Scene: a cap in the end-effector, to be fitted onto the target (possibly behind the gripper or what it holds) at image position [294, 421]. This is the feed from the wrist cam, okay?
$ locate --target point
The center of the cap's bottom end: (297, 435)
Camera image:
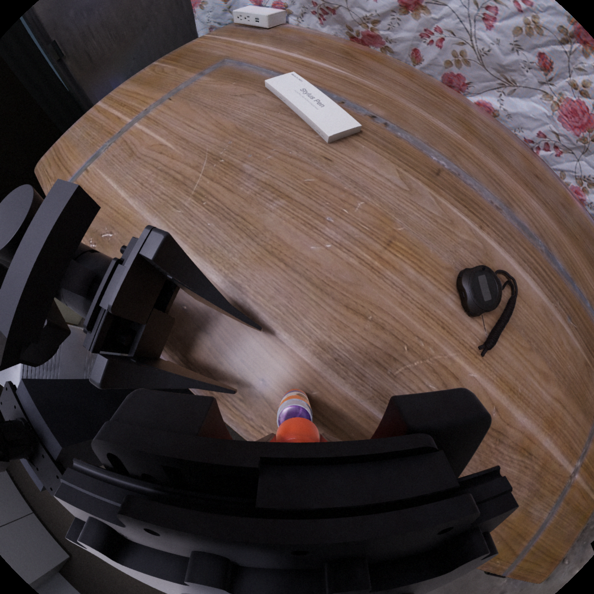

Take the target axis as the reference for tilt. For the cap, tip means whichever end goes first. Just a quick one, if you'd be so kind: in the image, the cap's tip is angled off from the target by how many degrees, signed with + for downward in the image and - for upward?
-13°

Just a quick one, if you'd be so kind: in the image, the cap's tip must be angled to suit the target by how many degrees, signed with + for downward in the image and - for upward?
+13°

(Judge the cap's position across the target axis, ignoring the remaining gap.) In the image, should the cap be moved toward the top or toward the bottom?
Top

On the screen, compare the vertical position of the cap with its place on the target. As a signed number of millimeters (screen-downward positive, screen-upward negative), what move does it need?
-6.8 mm

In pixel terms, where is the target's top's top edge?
(294, 403)

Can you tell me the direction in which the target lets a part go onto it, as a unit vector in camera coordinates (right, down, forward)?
[0.00, 0.23, 0.97]

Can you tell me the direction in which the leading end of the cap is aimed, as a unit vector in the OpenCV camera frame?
[-0.01, 0.00, 1.00]

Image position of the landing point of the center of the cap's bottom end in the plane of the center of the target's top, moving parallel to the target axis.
(297, 430)

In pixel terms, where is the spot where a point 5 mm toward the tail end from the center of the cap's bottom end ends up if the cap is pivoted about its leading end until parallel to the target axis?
(297, 437)

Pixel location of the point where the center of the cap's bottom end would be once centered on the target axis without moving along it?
(294, 425)

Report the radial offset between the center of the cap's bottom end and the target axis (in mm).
7.1 mm

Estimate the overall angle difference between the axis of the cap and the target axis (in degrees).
13°
